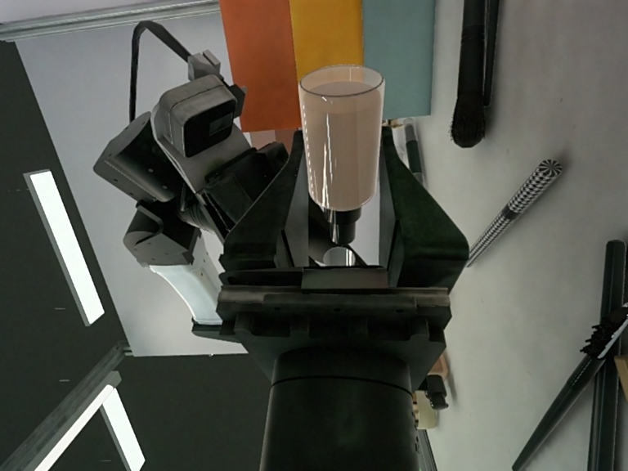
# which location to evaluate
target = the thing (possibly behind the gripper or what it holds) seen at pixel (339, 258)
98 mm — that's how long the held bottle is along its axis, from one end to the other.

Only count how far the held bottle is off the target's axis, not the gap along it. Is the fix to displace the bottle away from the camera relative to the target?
Yes
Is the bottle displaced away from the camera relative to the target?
No
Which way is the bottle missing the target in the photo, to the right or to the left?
It's missing it to the right.
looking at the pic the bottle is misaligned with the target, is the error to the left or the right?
to the right
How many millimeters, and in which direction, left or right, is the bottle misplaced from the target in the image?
2.7 mm, right
